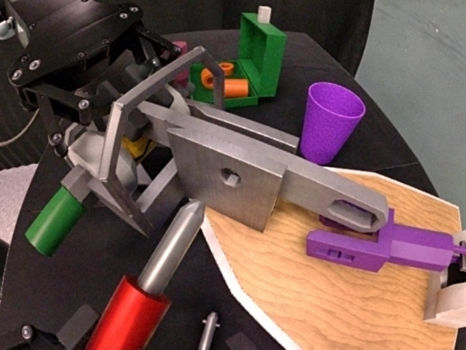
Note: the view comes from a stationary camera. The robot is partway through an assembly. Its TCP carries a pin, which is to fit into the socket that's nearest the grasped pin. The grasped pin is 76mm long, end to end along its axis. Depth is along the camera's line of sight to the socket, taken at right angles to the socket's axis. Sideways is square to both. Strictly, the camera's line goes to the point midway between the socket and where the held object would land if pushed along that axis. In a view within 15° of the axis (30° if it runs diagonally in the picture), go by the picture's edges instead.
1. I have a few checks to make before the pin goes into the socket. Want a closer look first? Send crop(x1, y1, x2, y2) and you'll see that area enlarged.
crop(110, 100, 300, 290)
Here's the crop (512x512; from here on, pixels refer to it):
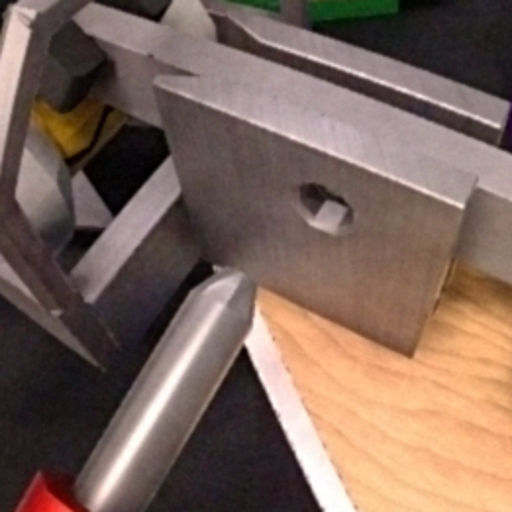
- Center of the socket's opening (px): [323, 209]
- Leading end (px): [243, 275]
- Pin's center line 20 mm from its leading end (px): [157, 416]
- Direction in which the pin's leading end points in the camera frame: [0.47, -0.80, 0.37]
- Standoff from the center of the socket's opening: 19.3 mm
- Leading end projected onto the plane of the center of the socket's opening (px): [319, 167]
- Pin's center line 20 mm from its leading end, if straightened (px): [149, 410]
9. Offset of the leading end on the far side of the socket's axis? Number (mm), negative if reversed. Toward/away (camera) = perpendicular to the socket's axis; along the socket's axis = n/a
-8.4
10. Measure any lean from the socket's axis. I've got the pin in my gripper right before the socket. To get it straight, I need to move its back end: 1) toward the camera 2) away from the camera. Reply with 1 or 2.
1
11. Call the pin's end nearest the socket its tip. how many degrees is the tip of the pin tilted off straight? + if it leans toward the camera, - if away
+10°
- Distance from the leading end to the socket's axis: 9.3 mm
